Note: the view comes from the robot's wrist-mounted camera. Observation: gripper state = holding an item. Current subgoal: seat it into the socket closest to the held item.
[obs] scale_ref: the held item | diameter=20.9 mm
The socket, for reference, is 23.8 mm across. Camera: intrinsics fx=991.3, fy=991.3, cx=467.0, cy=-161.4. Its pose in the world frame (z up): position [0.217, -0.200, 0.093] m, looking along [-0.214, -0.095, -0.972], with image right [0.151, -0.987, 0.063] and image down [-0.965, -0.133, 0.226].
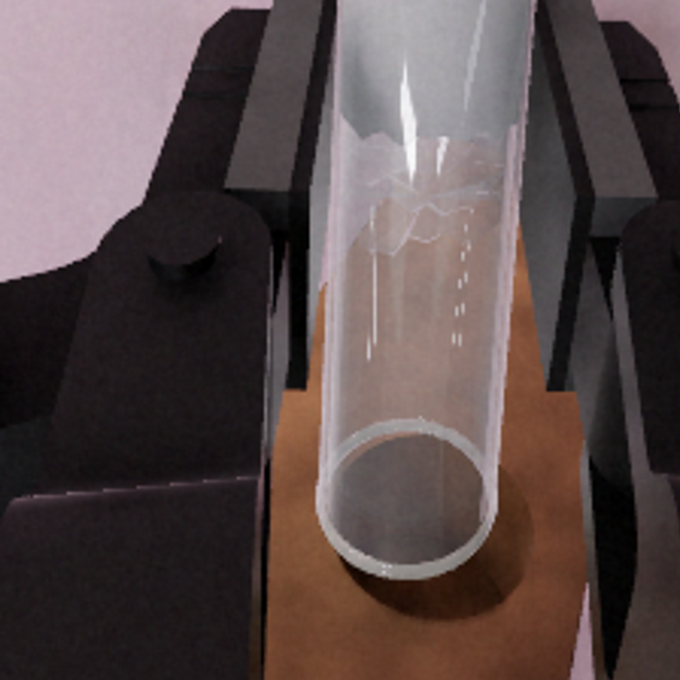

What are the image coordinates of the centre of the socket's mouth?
(432, 518)
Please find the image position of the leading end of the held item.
(407, 498)
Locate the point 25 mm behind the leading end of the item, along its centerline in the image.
(418, 308)
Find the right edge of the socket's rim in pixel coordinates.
(534, 540)
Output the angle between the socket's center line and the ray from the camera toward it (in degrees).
43
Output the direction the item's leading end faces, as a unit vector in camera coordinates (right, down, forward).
[-0.06, 0.98, 0.20]
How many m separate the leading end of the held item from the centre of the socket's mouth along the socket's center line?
0.0020 m
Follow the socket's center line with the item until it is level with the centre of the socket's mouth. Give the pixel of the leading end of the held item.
(404, 513)
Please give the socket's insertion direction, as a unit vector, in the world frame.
[-1.00, 0.00, 0.00]
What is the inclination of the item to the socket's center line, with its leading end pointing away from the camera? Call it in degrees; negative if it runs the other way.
0
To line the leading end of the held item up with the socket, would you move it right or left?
Right
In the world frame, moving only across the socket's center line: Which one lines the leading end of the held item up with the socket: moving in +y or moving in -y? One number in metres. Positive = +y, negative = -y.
-0.0033
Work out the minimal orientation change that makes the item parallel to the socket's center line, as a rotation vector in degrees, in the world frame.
[0, -1, -5]
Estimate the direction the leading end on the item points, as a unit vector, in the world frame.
[-1.00, -0.09, 0.02]
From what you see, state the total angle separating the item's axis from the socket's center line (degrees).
5
